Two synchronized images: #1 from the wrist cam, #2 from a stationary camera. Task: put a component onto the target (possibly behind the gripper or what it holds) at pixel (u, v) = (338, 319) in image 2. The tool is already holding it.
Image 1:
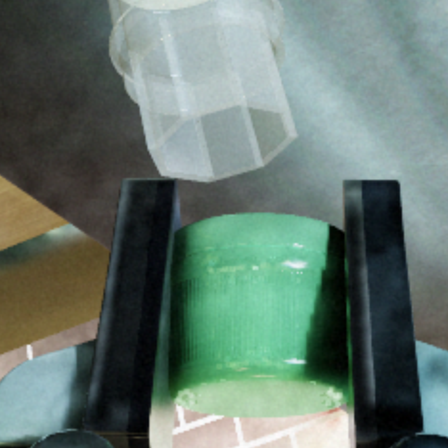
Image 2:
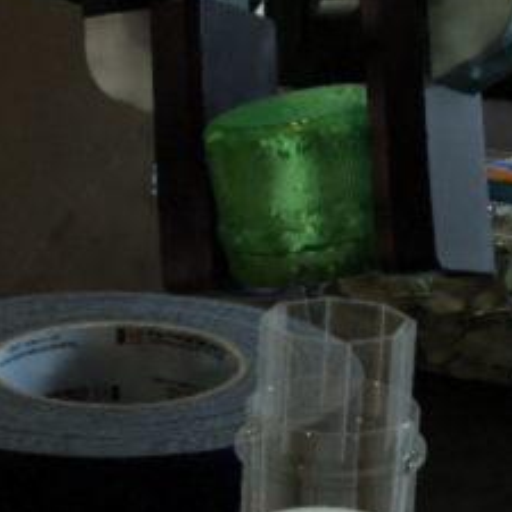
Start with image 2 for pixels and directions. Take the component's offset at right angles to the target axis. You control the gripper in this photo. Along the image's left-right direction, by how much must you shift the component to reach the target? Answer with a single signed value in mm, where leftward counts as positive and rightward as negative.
-1.7 mm

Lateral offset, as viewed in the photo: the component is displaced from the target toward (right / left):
Left

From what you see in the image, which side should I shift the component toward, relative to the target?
The right

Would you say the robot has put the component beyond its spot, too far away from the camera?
No

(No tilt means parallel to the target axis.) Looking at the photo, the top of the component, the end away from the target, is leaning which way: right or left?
left

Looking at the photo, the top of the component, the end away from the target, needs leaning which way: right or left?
right

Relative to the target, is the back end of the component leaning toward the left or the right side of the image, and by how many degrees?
Toward the left side, 14 degrees
